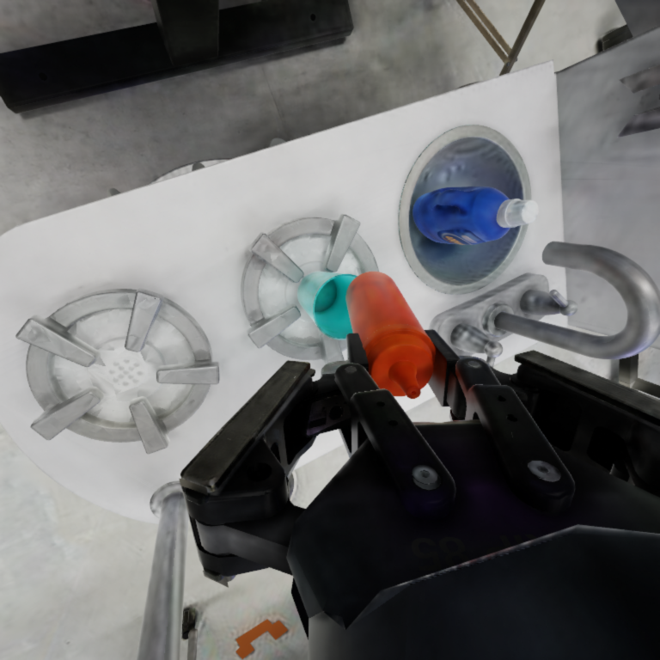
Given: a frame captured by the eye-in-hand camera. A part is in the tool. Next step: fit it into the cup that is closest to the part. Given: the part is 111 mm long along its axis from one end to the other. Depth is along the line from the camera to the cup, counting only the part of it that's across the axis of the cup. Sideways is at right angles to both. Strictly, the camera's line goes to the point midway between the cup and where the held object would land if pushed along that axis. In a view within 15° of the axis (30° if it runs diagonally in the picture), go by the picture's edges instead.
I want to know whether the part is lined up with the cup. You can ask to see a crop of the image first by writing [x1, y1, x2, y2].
[220, 80, 620, 480]
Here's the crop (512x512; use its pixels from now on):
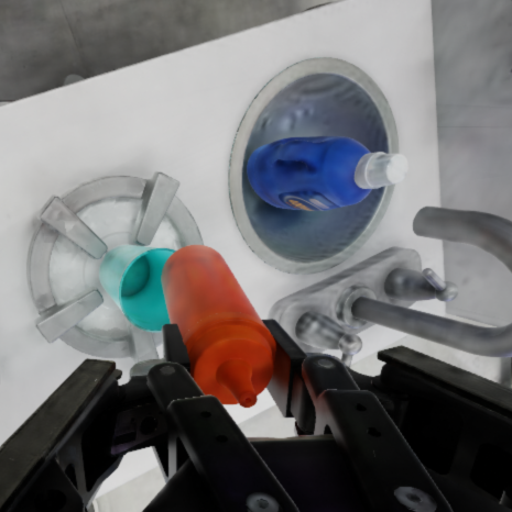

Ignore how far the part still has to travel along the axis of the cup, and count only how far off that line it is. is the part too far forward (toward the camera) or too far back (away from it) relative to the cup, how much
too far back, 6.9 mm

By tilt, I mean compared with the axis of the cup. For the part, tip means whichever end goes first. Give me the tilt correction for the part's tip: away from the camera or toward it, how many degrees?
Toward the camera, 12°

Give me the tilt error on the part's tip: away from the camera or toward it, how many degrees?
Away from the camera, 12°

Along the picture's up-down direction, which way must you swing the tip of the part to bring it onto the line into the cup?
Downward

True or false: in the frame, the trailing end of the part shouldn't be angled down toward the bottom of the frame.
True
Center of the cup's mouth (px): (160, 291)
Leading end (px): (194, 276)
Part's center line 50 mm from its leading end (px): (210, 314)
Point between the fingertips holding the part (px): (216, 343)
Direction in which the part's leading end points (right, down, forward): [-0.03, -0.42, 0.91]
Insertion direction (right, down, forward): [-0.32, -0.27, 0.91]
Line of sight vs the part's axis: 21°
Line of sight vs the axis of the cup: 25°
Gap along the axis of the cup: 1.57 cm
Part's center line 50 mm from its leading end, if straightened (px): (245, 297)
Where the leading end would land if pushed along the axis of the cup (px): (182, 271)
